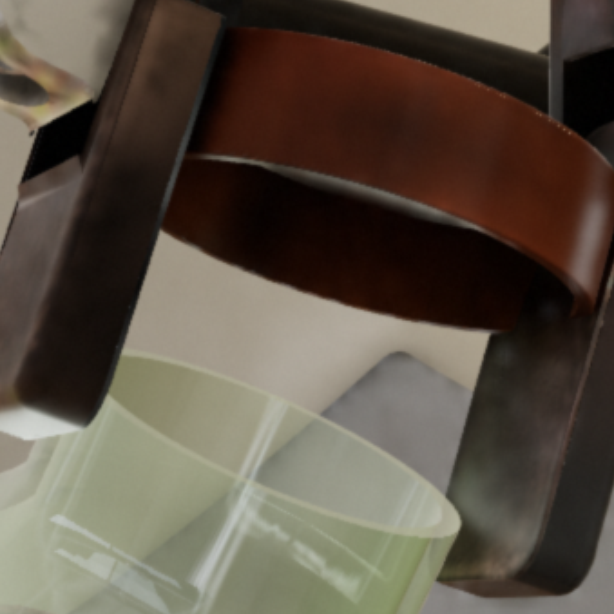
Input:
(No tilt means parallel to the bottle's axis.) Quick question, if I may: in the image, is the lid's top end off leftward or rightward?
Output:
It is off 8° leftward.
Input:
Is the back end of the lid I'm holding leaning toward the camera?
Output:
No.
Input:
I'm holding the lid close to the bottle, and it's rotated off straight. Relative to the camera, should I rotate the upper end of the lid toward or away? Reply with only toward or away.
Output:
toward
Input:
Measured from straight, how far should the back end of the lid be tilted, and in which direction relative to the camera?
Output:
23°, toward the camera
